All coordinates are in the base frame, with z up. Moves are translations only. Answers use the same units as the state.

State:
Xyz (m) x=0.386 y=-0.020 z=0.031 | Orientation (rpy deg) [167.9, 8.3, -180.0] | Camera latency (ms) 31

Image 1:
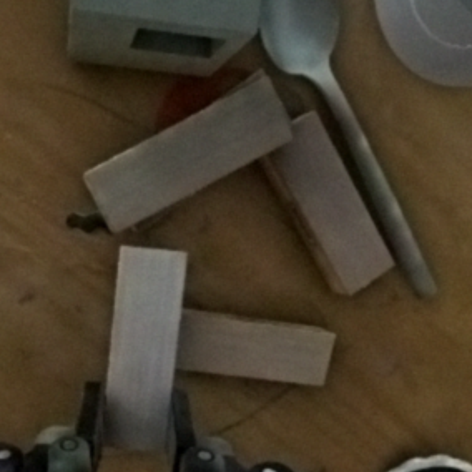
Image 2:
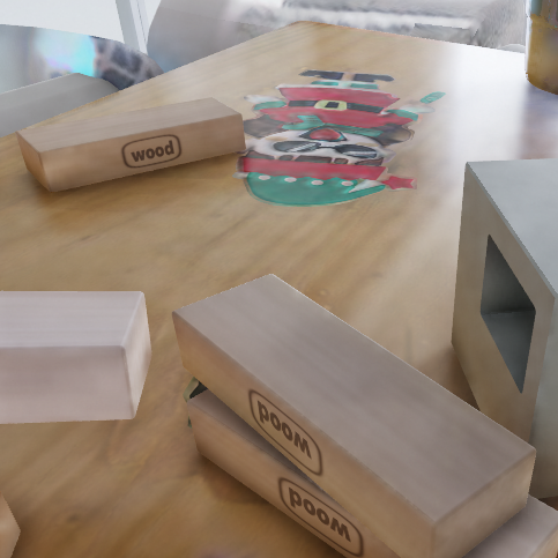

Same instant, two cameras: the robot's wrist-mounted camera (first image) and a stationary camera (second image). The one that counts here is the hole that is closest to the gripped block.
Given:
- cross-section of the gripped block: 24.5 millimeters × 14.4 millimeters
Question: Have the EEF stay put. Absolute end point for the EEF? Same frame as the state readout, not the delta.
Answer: x=0.386 y=-0.020 z=0.031
